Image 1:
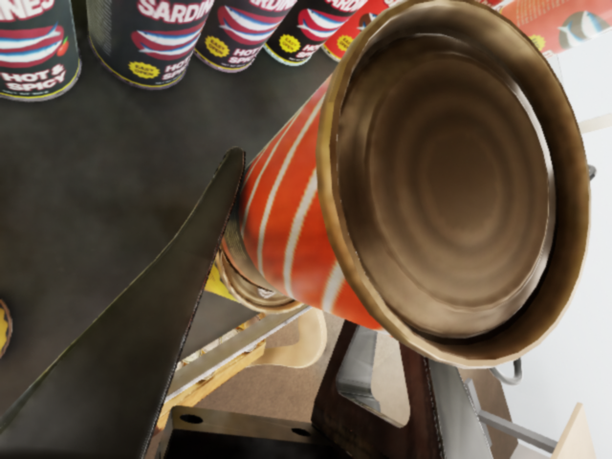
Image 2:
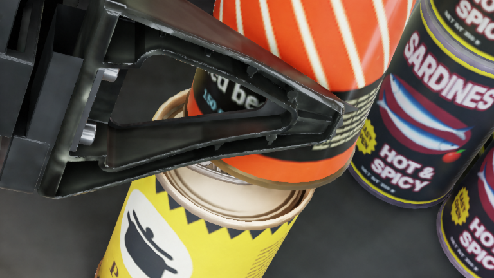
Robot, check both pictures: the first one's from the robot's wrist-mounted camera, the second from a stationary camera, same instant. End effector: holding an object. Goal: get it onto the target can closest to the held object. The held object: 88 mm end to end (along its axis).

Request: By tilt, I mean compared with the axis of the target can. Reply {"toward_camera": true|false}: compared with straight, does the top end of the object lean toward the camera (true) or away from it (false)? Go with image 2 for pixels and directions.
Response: {"toward_camera": false}

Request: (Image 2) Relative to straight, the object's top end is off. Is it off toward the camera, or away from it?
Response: away

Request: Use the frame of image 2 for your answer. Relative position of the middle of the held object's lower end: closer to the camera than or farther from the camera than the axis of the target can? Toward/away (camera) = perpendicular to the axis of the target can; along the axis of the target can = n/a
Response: Farther

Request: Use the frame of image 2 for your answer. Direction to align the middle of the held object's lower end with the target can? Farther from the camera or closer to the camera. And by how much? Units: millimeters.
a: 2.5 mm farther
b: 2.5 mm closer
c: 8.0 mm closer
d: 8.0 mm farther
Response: c
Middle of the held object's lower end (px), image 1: (284, 224)
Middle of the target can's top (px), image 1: (280, 249)
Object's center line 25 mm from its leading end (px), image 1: (309, 218)
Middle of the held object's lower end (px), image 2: (269, 128)
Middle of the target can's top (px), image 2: (235, 151)
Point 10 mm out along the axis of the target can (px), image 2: (245, 130)
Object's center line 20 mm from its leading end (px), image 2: (286, 78)
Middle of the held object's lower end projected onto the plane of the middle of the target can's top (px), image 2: (261, 142)
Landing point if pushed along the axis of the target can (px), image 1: (276, 226)
